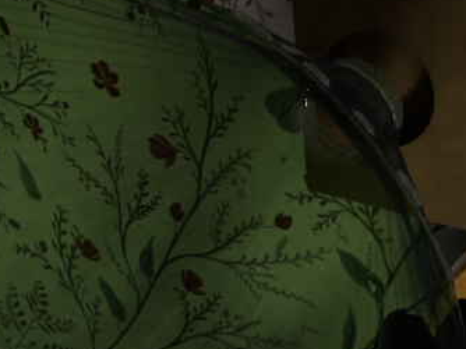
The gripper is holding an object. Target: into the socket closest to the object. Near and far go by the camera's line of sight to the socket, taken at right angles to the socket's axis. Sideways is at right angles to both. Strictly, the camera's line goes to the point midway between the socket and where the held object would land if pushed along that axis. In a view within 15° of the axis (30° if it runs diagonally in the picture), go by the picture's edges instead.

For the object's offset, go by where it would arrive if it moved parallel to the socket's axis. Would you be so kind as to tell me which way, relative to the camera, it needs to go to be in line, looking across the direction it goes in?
Toward the camera

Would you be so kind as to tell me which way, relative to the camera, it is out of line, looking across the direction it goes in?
Away from the camera

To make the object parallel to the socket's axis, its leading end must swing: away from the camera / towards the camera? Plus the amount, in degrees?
Towards, 6°

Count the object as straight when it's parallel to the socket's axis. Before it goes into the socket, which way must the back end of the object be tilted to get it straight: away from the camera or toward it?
The back end must be tilted 6° away from the camera.
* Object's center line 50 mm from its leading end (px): [250, 200]
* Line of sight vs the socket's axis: 34°
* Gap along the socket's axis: 7 mm
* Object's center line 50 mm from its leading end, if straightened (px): [232, 207]
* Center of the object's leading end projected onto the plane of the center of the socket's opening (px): [365, 99]
